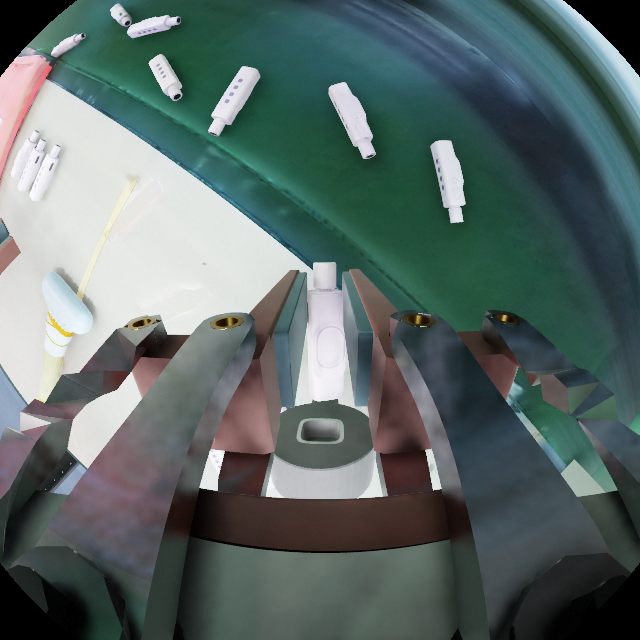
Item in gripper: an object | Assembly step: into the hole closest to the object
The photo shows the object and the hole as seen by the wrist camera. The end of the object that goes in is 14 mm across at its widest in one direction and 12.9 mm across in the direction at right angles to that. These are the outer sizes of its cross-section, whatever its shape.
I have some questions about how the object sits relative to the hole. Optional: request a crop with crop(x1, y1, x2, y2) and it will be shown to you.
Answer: crop(220, 280, 410, 470)
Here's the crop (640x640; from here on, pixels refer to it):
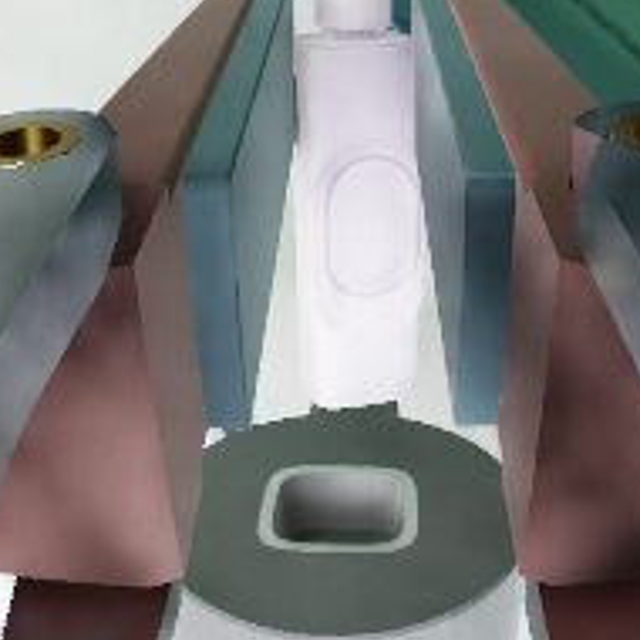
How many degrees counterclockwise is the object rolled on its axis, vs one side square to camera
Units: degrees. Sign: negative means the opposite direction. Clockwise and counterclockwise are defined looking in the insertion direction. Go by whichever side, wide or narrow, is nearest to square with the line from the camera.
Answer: 15
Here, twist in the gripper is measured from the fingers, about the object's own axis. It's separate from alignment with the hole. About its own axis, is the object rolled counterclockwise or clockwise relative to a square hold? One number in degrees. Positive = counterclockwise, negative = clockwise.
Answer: 15
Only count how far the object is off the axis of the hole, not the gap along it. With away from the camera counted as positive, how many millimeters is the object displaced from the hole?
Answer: 8.9 mm
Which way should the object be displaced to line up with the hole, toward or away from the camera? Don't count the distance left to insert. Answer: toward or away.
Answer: toward
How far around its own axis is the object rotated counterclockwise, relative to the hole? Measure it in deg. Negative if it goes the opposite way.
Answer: 17
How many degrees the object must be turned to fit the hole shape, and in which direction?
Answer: 17° clockwise
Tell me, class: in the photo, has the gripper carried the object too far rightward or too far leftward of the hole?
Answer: It has carried it too far rightward.
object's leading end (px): [357, 384]
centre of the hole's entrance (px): [339, 507]
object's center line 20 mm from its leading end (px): [356, 243]
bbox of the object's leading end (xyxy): [301, 358, 416, 412]
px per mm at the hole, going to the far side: 4.5
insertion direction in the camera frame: [0.02, 0.97, 0.25]
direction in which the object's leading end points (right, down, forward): [0.02, 0.97, 0.25]
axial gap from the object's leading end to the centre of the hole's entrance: 13.5 mm
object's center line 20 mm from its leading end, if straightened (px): [355, 243]
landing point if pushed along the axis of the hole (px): [359, 468]
